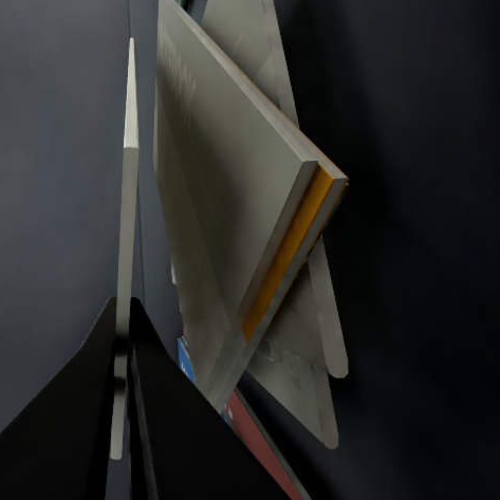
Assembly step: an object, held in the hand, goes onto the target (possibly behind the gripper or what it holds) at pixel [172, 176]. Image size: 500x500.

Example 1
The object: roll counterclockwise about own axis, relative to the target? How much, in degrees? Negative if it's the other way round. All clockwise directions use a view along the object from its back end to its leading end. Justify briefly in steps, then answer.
Across its leading end, its midline runs from (125, 275) to (134, 57)
Matched to the target, that would run from (126, 263) to (134, 63)
So it's rolled about 9° counterclockwise
So: +9

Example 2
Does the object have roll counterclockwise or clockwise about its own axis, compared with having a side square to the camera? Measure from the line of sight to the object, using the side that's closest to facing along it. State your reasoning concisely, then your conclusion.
Across its leading end, its midline runs from (125, 275) to (134, 57)
Square to the camera, that would run from (125, 311) to (133, 68)
So it's rolled about 32° clockwise
So: clockwise

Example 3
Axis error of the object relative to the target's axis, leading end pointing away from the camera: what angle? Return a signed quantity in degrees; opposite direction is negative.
0

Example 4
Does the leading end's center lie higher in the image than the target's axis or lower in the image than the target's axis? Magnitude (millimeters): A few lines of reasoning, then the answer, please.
Leading end at (129, 190), target at (172, 176)
Gap along the axis ≈ 26.1 mm
Pushed straight on, it lands at (175, 188)
Its miss has a component of 11.6 px down in the image
Scale that way ≈ 1.73 px/mm
Offset = 11.6 / 1.73 = 6.7 mm
So: lower, 6.7 mm

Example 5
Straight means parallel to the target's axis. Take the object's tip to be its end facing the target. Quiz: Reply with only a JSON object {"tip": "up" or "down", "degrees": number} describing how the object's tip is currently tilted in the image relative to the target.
{"tip": "down", "degrees": 5}

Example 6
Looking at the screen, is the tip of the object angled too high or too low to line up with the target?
Too low

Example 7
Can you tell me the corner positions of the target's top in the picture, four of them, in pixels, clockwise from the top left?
(156, 28), (262, 246), (197, 404), (152, 162)

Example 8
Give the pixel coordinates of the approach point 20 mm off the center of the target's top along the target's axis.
(138, 178)
